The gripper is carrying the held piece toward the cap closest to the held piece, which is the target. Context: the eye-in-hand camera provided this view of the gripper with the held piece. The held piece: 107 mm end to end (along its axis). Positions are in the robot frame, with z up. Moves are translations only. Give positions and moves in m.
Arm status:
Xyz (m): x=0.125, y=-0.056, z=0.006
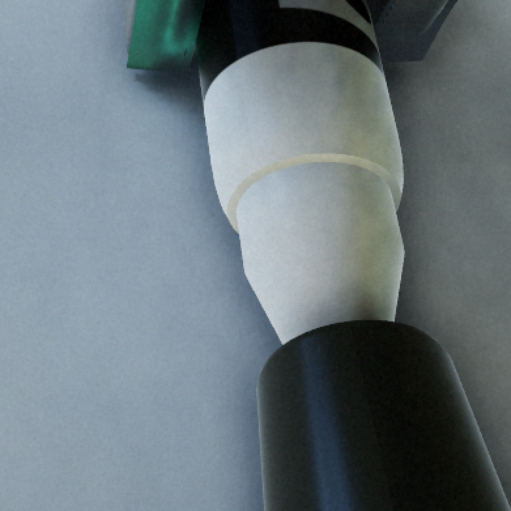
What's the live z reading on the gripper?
0.006 m
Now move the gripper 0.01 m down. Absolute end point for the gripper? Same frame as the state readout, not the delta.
x=0.125, y=-0.056, z=-0.004
